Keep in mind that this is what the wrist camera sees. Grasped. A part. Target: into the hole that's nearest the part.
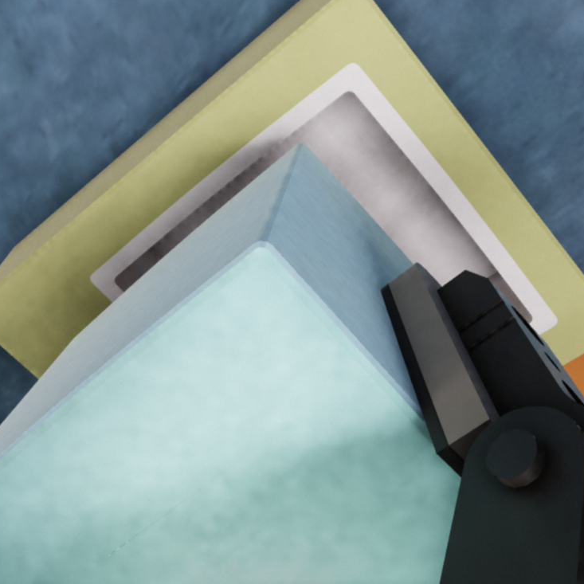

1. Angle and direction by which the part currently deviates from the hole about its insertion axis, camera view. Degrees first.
2° counterclockwise
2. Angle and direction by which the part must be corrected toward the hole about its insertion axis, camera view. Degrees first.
2° clockwise
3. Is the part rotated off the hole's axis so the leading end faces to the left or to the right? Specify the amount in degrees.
right, 5°
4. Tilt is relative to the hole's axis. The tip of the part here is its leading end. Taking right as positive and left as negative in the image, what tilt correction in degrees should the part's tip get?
-5°
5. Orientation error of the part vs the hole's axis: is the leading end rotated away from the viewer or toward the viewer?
away
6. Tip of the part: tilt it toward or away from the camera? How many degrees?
Toward, 8°
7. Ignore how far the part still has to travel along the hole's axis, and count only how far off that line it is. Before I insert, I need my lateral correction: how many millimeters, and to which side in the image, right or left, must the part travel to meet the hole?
9.1 mm, right
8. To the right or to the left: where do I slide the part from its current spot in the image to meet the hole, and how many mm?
To the right, 9.1 mm
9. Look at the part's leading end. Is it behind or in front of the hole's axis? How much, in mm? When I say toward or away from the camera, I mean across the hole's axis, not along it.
behind, 5.4 mm
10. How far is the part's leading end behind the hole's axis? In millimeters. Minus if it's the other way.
5.4
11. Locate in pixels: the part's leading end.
(287, 361)
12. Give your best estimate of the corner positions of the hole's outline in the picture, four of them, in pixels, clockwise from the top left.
(108, 278), (349, 86), (538, 317), (300, 464)
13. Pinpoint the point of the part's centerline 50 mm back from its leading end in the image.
(265, 517)
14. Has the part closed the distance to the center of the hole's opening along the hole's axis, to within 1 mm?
no
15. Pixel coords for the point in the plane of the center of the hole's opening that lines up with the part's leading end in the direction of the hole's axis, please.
(286, 319)
